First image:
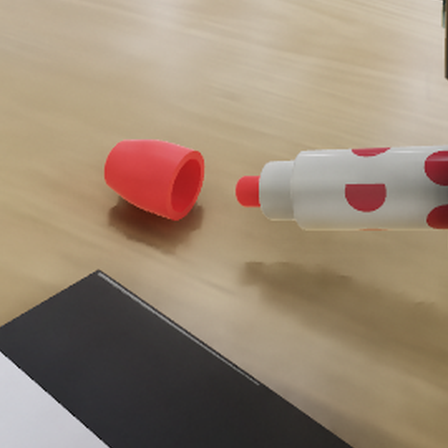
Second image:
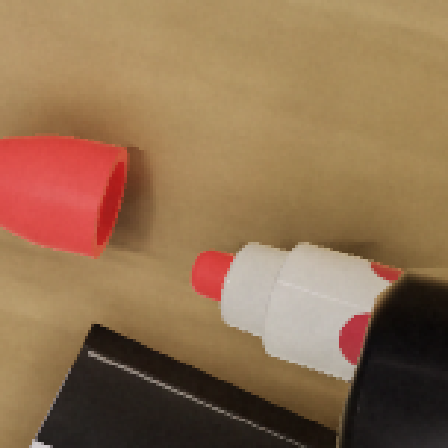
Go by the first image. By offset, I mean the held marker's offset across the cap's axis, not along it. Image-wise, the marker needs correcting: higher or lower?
Lower
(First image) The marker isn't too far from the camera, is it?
No, it isn't.
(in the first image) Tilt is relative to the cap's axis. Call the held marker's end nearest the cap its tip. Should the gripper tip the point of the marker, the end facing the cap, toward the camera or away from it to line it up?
Toward the camera
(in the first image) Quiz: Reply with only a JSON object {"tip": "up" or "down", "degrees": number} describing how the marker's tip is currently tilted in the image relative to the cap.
{"tip": "down", "degrees": 17}
